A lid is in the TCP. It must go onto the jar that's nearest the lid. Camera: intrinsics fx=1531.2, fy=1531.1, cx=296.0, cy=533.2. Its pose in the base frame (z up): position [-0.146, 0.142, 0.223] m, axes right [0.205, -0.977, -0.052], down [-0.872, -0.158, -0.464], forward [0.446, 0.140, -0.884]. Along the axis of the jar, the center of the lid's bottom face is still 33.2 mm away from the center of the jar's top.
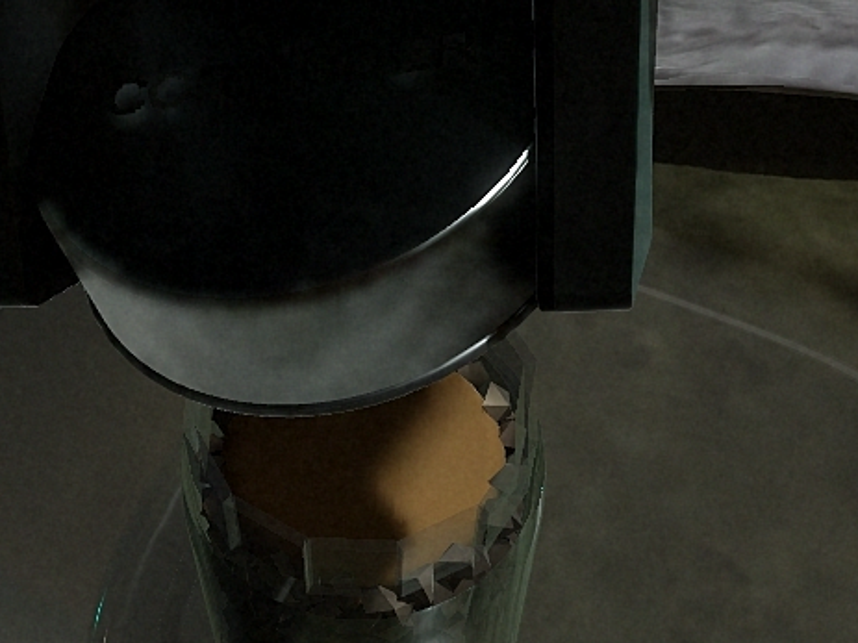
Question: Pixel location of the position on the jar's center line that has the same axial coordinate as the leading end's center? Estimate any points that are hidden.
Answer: (354, 182)
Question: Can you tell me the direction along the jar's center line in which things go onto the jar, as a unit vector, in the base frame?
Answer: [0.00, 0.00, -1.00]
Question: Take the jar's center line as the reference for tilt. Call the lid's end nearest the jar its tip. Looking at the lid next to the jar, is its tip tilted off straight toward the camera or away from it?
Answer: Its tip is tilted off toward the camera.
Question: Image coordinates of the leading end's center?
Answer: (331, 199)
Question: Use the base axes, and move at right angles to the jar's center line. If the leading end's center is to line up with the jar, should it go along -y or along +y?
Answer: -y
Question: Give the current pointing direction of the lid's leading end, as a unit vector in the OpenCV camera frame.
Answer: [0.24, 0.48, 0.85]
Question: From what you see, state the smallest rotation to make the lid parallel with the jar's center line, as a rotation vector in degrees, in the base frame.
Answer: [11, 1, 0]
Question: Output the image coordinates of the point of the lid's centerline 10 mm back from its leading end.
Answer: (303, 116)
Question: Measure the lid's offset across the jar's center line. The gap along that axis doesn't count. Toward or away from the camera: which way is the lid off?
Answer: Toward the camera
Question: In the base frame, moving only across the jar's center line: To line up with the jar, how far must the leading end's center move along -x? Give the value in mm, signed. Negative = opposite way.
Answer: -2.2
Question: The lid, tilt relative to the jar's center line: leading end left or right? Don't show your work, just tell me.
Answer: Right
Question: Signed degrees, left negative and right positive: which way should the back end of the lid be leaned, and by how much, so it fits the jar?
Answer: +11°
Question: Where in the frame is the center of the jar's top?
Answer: (360, 394)
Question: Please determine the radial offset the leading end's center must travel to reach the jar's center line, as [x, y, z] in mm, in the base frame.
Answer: [2.2, -1.6, 0.0]
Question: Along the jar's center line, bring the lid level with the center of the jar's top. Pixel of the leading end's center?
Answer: (341, 409)
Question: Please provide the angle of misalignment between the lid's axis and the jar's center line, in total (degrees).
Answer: 11
